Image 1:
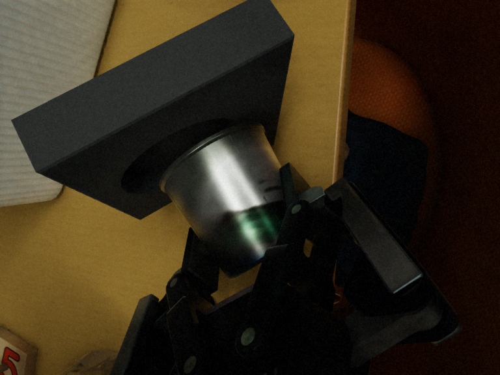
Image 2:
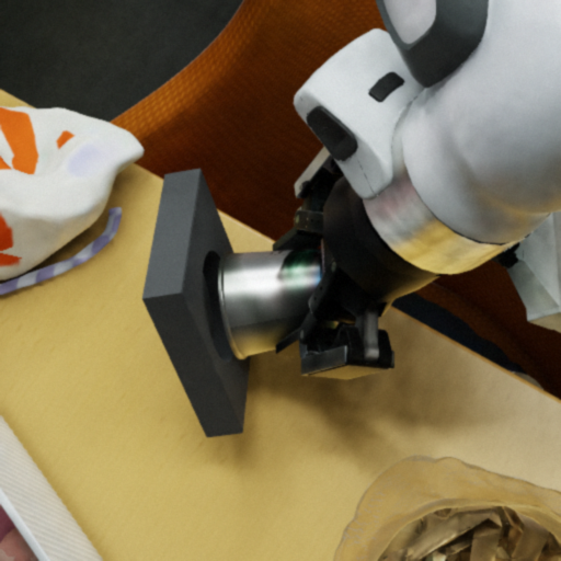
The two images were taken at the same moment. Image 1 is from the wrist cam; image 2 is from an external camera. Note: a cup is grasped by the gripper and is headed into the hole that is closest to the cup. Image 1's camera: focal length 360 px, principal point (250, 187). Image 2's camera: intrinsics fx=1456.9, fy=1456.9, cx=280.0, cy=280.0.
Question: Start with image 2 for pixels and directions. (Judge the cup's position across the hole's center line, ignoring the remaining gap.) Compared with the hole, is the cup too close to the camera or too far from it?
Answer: Too far

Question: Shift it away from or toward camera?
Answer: Toward

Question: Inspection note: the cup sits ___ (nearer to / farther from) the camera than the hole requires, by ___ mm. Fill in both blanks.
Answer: Farther from, 21 mm
